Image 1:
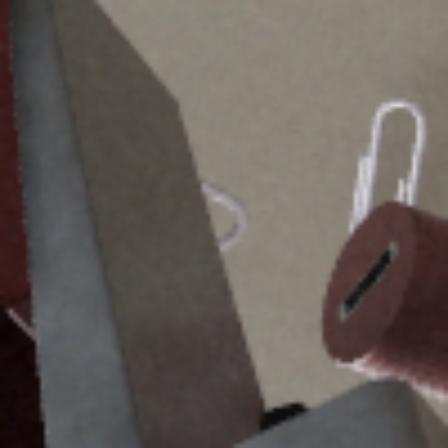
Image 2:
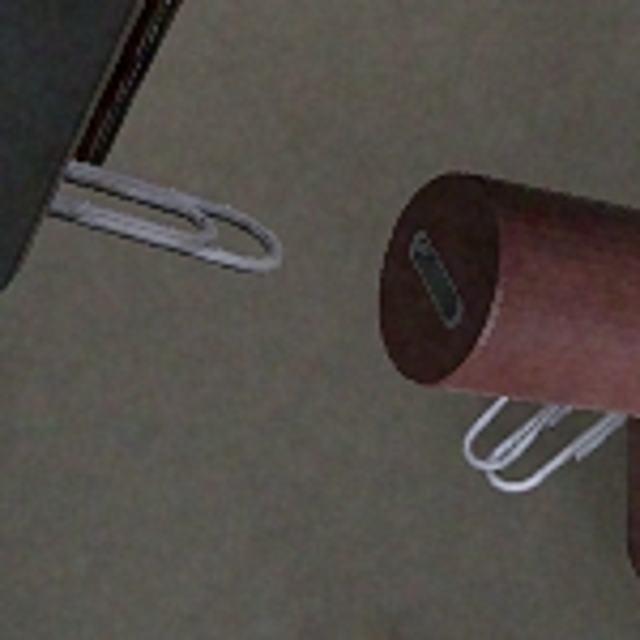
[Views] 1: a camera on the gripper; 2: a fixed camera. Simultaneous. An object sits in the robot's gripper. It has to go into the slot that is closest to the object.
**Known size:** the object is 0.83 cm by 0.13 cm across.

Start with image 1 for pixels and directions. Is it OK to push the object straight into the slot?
No. Tilt the object's rear end 3° toward the bottom of the picture and 6° further from the camera, pivoting on its leading end. Twist it 3° clockwise, as seen from its rear end. Then push it straight in.
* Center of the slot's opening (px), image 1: (367, 281)
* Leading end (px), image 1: (241, 237)
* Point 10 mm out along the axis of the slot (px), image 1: (281, 249)
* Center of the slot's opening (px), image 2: (435, 278)
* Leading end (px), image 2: (282, 253)
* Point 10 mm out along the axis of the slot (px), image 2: (329, 259)
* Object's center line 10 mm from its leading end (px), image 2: (164, 218)
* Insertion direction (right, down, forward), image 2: [0.90, 0.11, 0.41]
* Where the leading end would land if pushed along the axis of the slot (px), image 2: (437, 279)
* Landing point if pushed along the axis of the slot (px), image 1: (365, 284)
